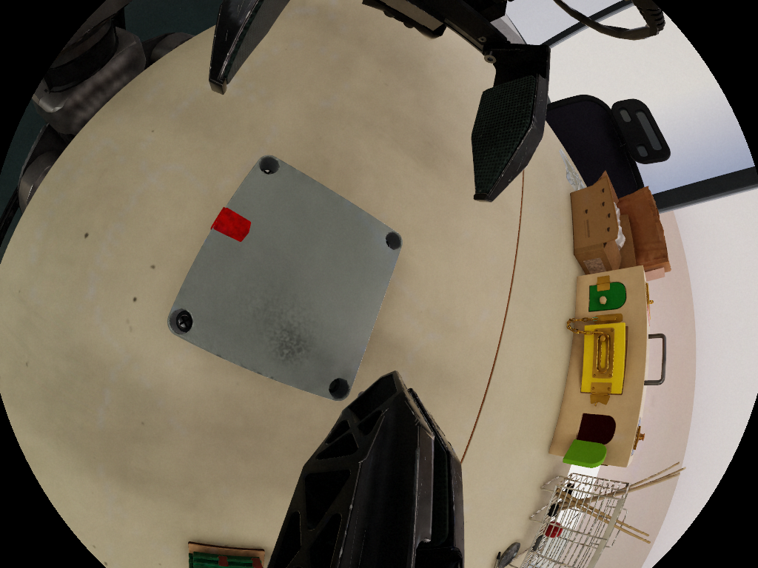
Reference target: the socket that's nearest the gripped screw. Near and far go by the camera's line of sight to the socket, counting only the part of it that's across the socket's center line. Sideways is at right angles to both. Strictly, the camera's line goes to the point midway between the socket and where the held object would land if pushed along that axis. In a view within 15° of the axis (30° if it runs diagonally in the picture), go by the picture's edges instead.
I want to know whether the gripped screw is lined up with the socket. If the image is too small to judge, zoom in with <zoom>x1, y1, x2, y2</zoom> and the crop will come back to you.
<zoom>290, 350, 390, 450</zoom>
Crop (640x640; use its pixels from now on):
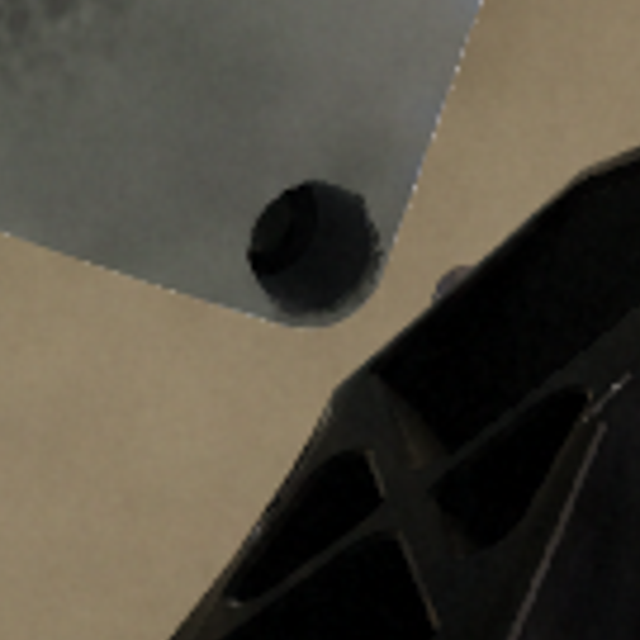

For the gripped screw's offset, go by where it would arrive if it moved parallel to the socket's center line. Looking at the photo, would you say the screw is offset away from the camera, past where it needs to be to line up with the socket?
Yes

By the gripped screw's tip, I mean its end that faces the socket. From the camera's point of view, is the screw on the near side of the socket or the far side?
The far side.

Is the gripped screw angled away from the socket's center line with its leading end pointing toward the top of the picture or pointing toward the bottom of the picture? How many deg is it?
Can't tell exactly from this view: probably between 12° up and 25° down. I'd look again from closer, or from another side.

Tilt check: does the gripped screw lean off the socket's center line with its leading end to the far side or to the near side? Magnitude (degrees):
Hard to tell from this view: somewhere between 19° to the near side and 17° to the far side. I'd look again from closer, or from another side.
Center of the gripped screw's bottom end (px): (458, 297)
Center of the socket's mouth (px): (314, 248)
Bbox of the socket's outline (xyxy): [251, 183, 376, 313]
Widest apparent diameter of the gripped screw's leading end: 73 px
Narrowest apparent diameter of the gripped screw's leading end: 62 px
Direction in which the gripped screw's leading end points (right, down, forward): [-0.56, 0.18, 0.81]
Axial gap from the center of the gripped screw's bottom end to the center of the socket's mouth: 9.2 mm
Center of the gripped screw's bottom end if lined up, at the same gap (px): (377, 283)
